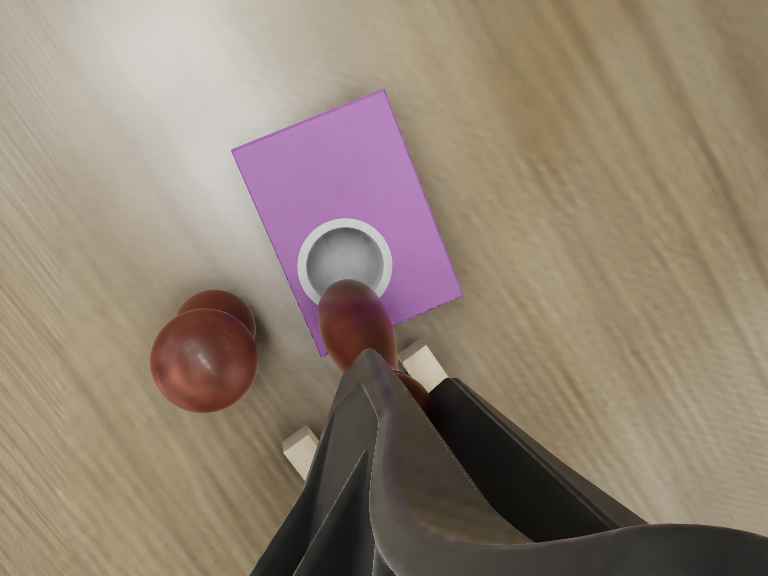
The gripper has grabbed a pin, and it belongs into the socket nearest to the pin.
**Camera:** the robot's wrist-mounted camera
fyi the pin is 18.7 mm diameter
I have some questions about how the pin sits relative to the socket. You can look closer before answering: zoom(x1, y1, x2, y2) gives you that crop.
zoom(210, 140, 460, 390)
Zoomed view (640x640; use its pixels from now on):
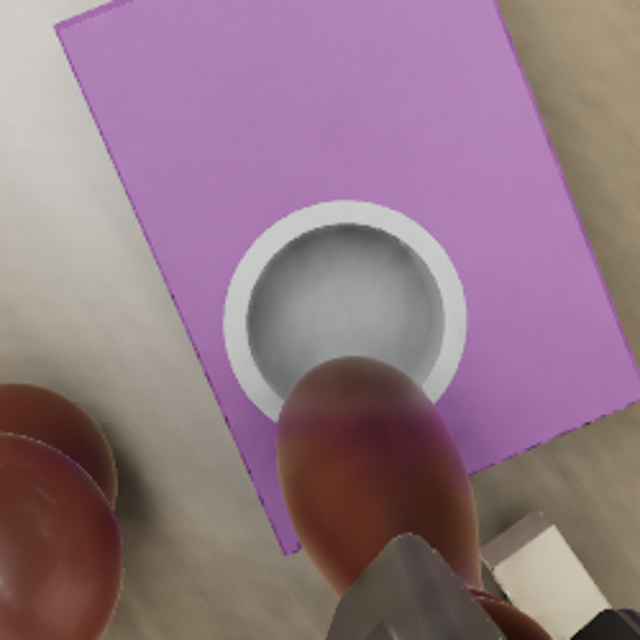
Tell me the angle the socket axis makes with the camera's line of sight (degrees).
9°
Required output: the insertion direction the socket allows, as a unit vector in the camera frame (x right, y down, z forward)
[-0.17, -0.14, 0.98]
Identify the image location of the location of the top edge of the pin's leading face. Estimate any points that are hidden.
(352, 352)
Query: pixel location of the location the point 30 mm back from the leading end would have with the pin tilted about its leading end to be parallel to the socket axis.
(388, 474)
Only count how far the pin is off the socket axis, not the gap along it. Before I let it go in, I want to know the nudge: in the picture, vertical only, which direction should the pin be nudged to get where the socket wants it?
Up
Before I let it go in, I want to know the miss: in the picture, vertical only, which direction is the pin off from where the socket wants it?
Down
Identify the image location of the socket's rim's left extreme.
(246, 325)
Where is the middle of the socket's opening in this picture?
(346, 323)
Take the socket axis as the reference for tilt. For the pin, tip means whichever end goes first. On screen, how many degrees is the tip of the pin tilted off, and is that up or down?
11°, up
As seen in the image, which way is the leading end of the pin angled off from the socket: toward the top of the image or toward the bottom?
top
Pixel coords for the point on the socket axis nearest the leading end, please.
(351, 327)
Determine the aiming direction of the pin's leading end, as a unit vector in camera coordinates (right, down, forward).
[-0.19, -0.33, 0.92]
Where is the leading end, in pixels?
(350, 422)
